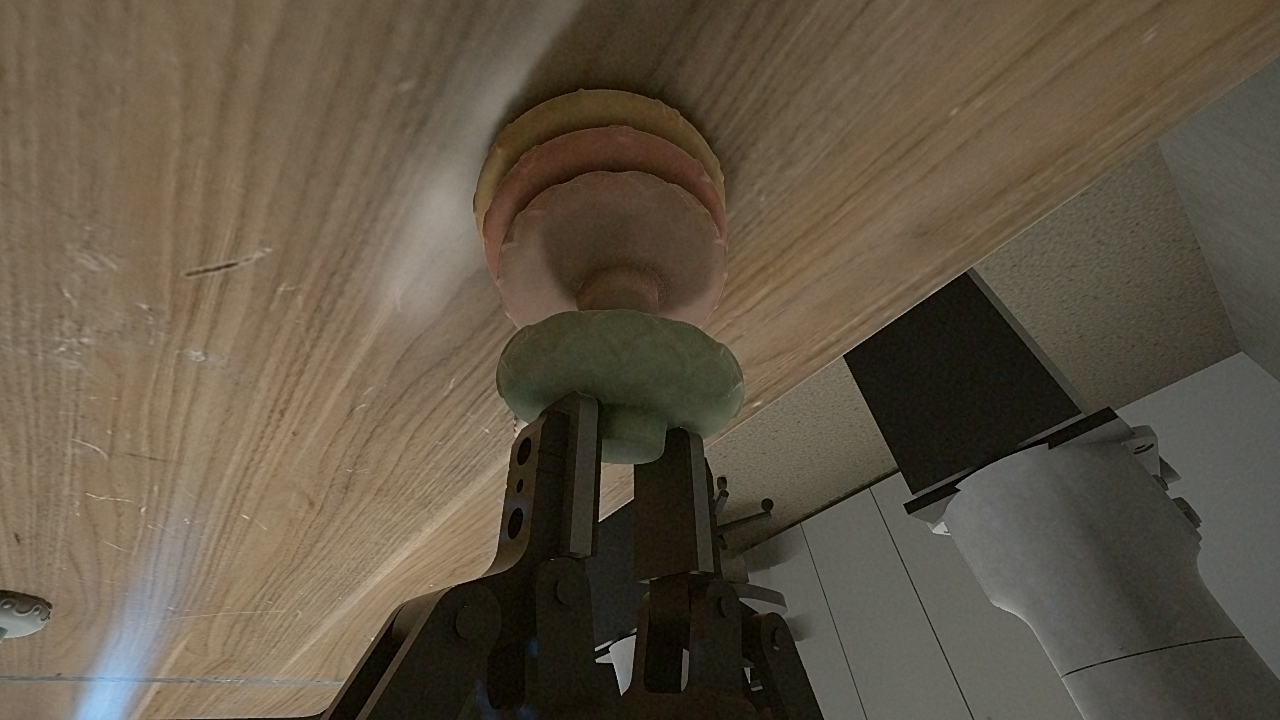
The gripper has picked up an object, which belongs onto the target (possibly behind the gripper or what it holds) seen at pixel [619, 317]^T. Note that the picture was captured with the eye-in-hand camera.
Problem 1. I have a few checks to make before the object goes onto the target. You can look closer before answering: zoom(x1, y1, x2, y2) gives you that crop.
zoom(440, 140, 810, 510)
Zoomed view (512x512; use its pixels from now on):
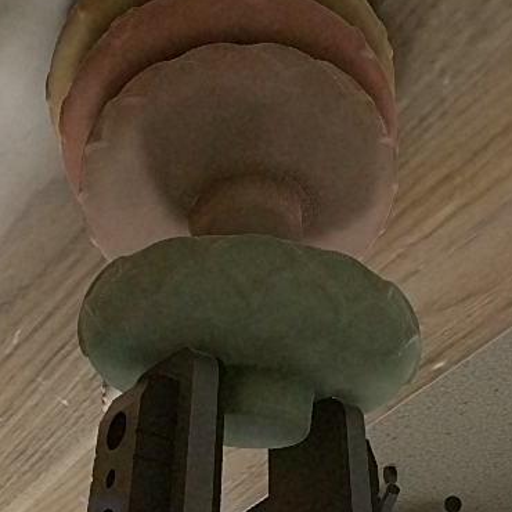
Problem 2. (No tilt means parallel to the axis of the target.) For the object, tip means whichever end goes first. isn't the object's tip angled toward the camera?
yes
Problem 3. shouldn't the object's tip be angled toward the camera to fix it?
no
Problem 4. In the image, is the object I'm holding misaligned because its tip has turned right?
Yes
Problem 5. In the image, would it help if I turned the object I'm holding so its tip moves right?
No
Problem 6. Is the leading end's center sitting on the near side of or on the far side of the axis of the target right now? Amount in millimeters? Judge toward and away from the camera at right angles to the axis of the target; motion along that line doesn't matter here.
Near side, 3 mm
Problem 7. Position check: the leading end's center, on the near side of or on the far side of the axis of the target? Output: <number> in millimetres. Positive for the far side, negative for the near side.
-3
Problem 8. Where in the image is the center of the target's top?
(248, 246)
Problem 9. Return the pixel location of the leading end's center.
(253, 307)
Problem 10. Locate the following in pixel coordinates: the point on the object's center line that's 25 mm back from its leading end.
(242, 425)
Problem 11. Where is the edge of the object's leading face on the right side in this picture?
(407, 315)
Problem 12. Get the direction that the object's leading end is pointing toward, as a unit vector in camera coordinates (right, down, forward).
[0.07, -0.90, 0.44]
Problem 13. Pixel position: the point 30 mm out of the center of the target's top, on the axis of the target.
(262, 349)
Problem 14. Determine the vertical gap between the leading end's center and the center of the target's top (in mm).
22 mm
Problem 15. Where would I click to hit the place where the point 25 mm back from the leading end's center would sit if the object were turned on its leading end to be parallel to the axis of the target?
(267, 410)
